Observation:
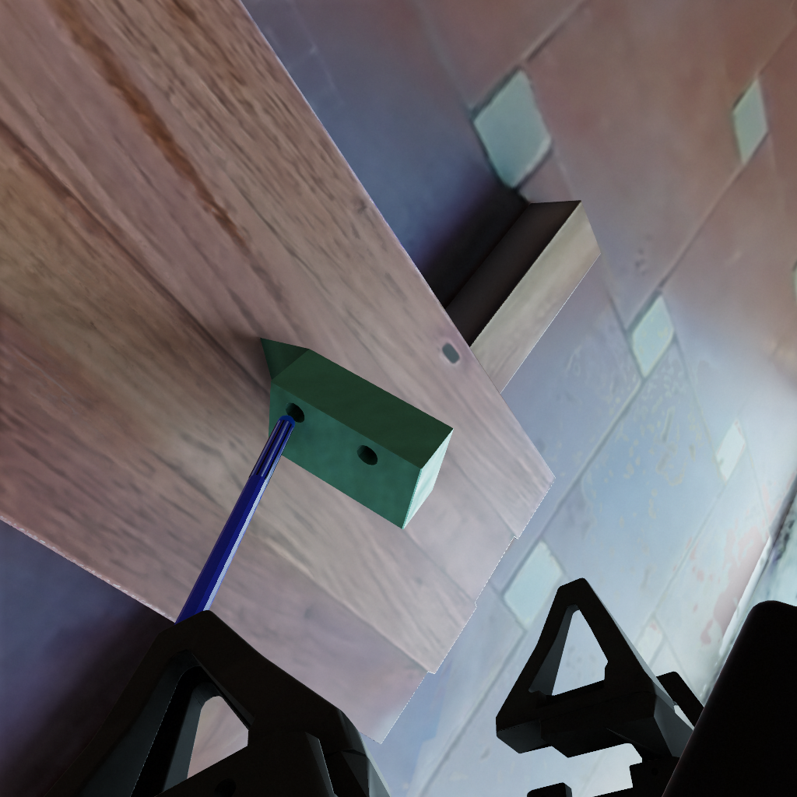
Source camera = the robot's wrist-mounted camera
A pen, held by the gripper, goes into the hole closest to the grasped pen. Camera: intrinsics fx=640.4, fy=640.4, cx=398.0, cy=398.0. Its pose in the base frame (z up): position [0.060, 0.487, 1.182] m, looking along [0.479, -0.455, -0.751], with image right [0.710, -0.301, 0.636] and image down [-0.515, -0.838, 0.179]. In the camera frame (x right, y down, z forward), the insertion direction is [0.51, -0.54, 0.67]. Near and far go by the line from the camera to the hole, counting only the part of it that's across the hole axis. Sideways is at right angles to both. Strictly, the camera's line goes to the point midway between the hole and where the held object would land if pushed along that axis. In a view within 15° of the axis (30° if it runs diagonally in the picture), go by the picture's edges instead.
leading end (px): (287, 420)
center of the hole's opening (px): (294, 412)
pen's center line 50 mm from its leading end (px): (244, 508)
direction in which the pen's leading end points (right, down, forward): [0.13, -0.54, 0.83]
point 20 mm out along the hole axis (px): (261, 443)
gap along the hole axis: 3 mm
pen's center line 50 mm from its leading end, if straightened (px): (195, 504)
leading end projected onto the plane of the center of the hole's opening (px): (293, 415)
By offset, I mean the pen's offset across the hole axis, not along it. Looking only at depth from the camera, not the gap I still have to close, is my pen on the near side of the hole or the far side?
It's on the far side.
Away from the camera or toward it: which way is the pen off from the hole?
away
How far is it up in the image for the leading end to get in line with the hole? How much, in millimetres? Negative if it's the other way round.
0
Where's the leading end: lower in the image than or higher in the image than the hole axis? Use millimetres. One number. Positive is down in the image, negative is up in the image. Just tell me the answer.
0
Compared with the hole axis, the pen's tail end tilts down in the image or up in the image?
down
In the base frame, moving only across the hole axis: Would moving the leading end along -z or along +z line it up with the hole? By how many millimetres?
+z, 2 mm
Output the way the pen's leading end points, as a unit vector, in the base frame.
[0.77, 0.04, -0.64]
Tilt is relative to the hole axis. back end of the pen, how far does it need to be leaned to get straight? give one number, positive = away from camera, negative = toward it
+19°
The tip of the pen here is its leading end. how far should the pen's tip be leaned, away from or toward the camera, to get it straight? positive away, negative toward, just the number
-19°
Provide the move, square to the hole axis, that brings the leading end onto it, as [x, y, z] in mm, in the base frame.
[0.5, 1.4, 1.7]
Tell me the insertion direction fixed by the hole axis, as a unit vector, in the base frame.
[0.96, 0.00, -0.28]
